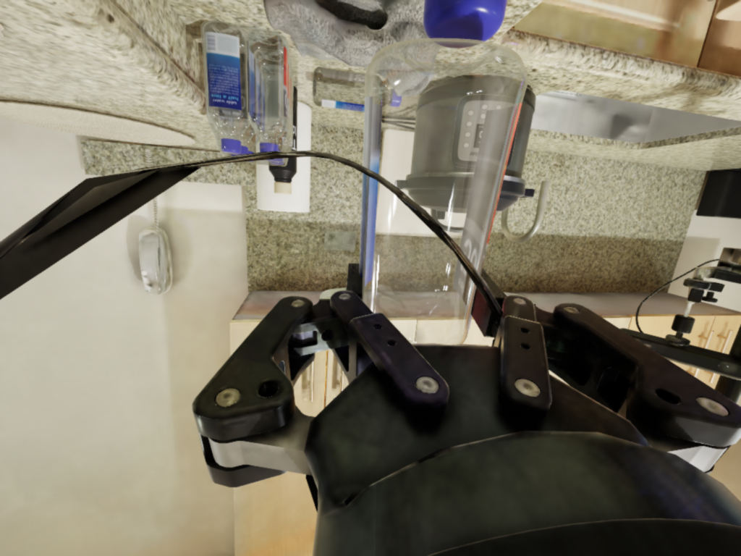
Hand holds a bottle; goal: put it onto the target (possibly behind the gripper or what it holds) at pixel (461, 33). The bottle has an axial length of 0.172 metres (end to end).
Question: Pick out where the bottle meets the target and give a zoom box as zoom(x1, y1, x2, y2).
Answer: zoom(260, 0, 620, 360)
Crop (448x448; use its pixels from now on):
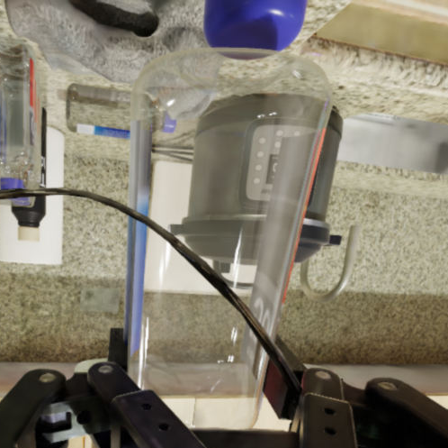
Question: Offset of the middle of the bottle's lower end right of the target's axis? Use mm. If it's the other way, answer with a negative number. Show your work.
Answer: Leading end at (229,66), target at (250,41)
Gap along the axis ≈ 6.4 mm
Pushed straight on, it lands at (231,43)
Its miss has a component of 18.2 px left
Scale that way ≈ 3.21 px/mm
Offset = 18.2 / 3.21 = 5.7 mm
Final answer: -5.7
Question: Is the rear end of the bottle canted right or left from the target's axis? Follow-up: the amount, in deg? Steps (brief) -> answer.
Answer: Leading end at (229,66)
50 mm back along its center line: (208,225)
If it were straight, that would be at (211,226)
The difference has a component of 3.5 px left
At about 2.72 px/mm, that's 3.5 / 2.72 = 1.3 mm
Its rear end leans asin(1.3 / 50) = 1° that way, so its leading end points right
Final answer: Left, 1 deg
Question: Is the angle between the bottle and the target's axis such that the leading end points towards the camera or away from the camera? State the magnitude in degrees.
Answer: Towards, 13 deg
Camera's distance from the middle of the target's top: 15.7 cm
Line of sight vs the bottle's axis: 79 deg
